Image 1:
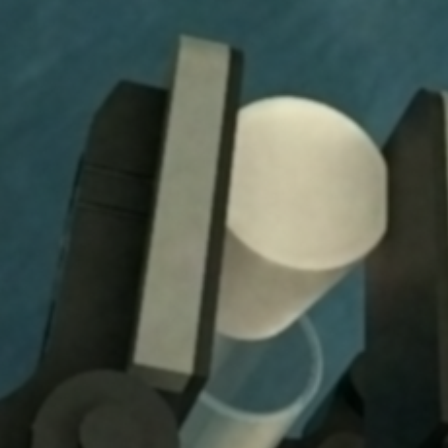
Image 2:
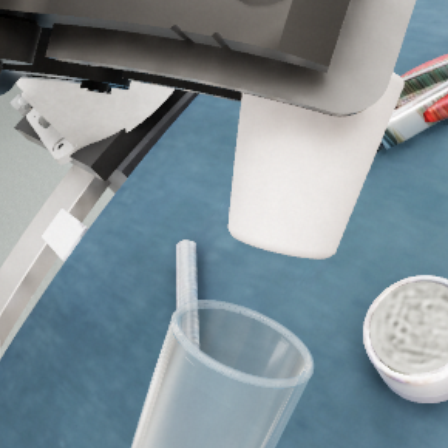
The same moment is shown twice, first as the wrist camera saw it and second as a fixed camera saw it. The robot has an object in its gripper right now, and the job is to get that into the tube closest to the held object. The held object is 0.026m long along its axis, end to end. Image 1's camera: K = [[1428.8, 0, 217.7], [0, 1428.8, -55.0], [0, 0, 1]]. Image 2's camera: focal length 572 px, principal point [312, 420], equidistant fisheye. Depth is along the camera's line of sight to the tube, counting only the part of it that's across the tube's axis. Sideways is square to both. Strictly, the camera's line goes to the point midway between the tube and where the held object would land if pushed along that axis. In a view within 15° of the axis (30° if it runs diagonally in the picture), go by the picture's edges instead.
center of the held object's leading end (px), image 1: [242, 281]
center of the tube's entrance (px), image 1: [246, 343]
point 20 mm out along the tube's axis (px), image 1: [303, 254]
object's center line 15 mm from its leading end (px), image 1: [274, 225]
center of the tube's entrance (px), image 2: [245, 337]
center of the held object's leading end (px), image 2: [280, 243]
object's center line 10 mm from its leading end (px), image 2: [298, 173]
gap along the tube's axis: 13 mm
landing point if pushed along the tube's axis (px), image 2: [247, 321]
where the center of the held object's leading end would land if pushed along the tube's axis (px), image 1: [207, 337]

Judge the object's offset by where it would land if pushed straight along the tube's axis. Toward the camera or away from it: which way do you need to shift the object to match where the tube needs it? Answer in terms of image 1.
Away

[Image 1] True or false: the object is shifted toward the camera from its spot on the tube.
True

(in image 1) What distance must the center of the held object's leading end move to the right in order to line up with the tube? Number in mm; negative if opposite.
5

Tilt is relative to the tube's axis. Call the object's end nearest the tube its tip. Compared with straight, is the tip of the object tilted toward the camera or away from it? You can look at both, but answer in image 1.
The tip is tilted 11.1° away from the camera.

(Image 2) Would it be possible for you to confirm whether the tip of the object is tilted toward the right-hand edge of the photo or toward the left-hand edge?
It is tilted toward the right-hand edge.

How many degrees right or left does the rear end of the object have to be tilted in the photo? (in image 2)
10.0° right.
